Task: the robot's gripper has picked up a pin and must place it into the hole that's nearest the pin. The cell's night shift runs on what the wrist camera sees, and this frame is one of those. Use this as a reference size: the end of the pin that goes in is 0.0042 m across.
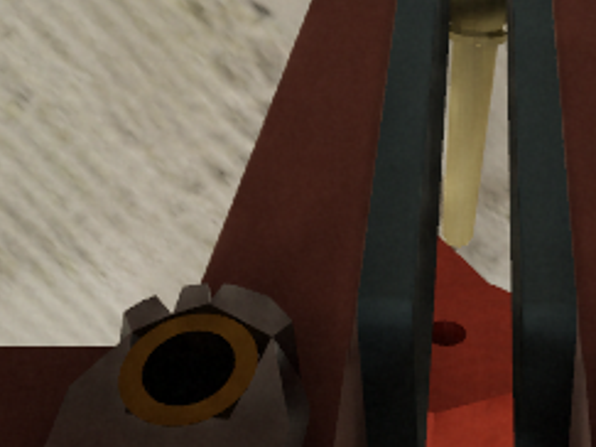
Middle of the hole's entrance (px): (444, 333)
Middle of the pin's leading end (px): (456, 242)
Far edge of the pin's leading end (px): (457, 236)
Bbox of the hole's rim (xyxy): [423, 320, 466, 346]
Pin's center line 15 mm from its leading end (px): (468, 110)
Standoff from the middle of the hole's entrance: 15.5 mm
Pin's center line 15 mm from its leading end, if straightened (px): (467, 116)
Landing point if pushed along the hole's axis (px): (445, 364)

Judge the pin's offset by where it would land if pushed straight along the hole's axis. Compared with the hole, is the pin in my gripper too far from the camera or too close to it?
It's too close to the camera.

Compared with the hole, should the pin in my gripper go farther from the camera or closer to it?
It should go farther from the camera.

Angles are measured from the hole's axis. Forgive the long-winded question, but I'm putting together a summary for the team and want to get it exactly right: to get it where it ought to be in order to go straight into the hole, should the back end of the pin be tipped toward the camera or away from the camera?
Toward
